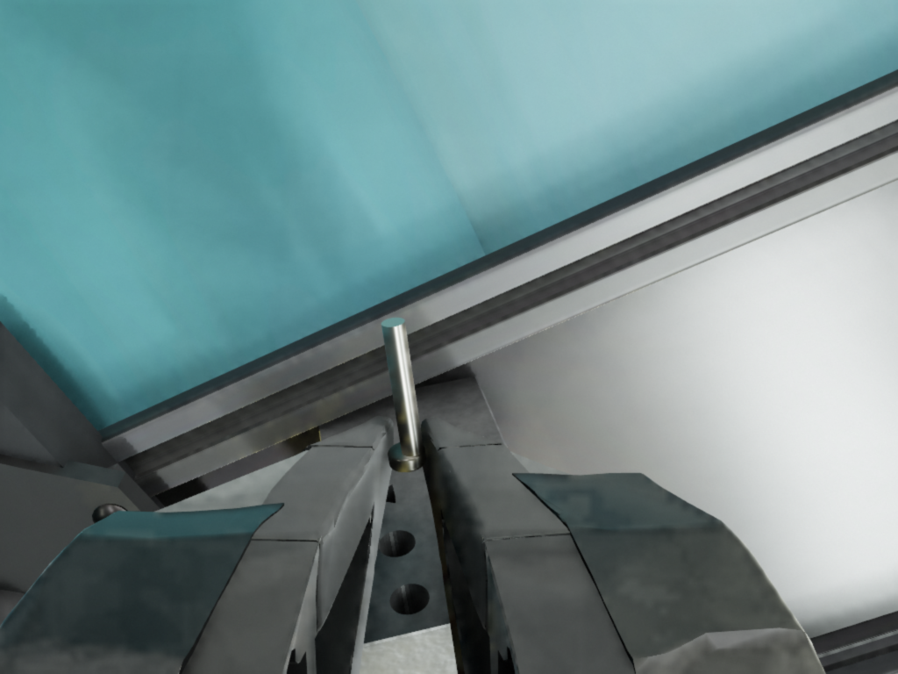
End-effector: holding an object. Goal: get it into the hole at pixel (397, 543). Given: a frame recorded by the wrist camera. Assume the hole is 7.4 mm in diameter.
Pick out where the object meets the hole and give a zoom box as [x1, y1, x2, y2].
[280, 310, 610, 640]
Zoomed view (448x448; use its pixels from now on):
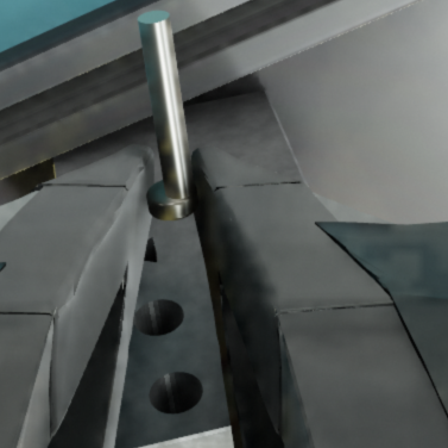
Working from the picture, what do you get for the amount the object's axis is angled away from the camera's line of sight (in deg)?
58°
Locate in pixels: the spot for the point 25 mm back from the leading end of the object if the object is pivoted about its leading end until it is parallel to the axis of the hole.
(149, 50)
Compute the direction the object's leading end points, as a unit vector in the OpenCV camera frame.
[0.11, 0.91, 0.40]
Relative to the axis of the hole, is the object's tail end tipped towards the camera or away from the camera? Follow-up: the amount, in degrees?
away, 7°
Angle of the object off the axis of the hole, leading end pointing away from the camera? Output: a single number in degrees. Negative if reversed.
-7
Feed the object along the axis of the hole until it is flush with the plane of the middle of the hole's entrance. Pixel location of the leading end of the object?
(194, 335)
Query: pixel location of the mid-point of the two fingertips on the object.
(173, 166)
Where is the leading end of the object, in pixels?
(174, 208)
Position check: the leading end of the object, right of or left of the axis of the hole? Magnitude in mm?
right, 4.6 mm
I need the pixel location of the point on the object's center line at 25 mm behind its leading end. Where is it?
(147, 39)
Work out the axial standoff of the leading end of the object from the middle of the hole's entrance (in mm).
23.4 mm
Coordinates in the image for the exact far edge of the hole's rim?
(156, 300)
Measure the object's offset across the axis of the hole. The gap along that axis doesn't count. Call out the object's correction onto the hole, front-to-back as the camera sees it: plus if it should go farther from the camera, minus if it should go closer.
+4.9 mm
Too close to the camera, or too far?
Too close.
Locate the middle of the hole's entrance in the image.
(159, 317)
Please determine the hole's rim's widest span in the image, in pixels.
51 px
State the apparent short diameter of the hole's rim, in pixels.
35 px
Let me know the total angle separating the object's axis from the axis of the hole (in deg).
7°
